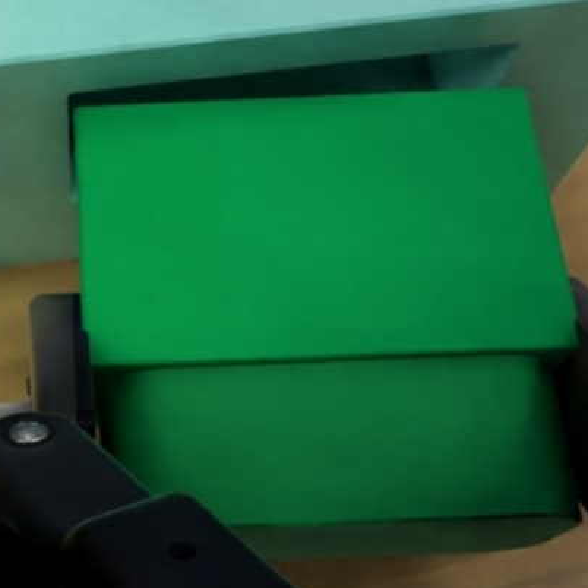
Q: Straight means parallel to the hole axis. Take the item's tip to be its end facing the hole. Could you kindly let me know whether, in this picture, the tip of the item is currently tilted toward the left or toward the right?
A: The tip is tilted toward the right.

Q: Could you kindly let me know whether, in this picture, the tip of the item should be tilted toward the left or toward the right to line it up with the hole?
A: The tip should be tilted toward the left.

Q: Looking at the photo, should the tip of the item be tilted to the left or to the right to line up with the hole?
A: To the left.
